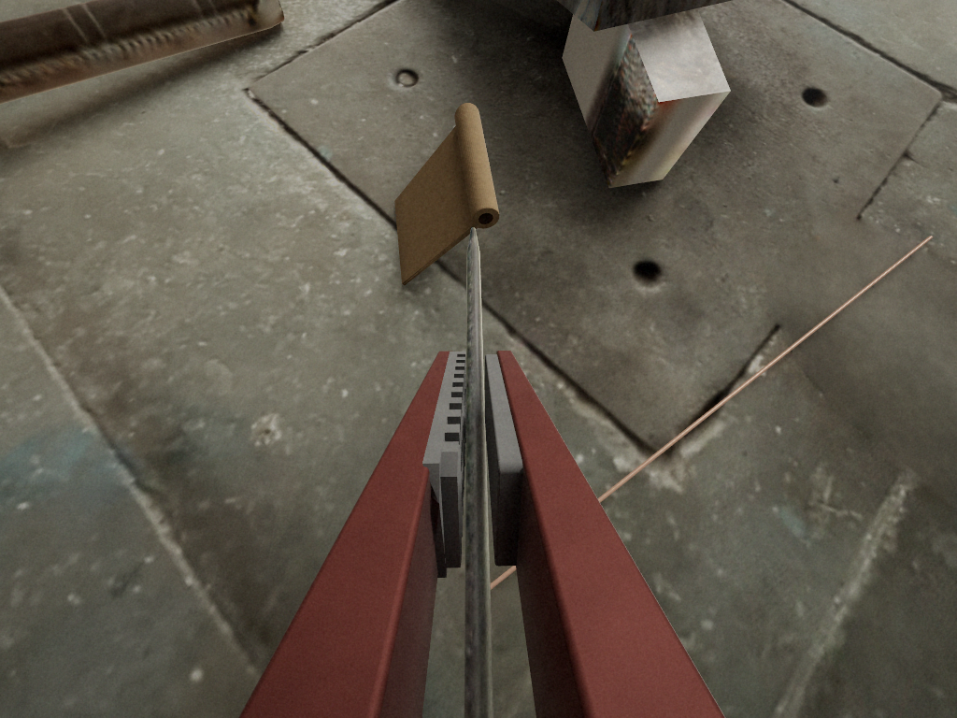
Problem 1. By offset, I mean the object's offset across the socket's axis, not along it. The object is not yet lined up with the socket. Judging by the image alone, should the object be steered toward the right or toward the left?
Toward the right
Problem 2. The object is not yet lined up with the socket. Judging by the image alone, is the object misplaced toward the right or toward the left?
Toward the left
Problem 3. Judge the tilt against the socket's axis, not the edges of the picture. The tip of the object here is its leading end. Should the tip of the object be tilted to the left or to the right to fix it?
The tip should be tilted to the left.
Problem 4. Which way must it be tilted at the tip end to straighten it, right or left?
left
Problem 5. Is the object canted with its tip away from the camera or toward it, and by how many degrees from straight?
Tip away from the camera, 15°
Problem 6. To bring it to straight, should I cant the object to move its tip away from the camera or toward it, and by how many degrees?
Tip toward the camera, 15°
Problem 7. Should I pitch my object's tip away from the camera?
No.
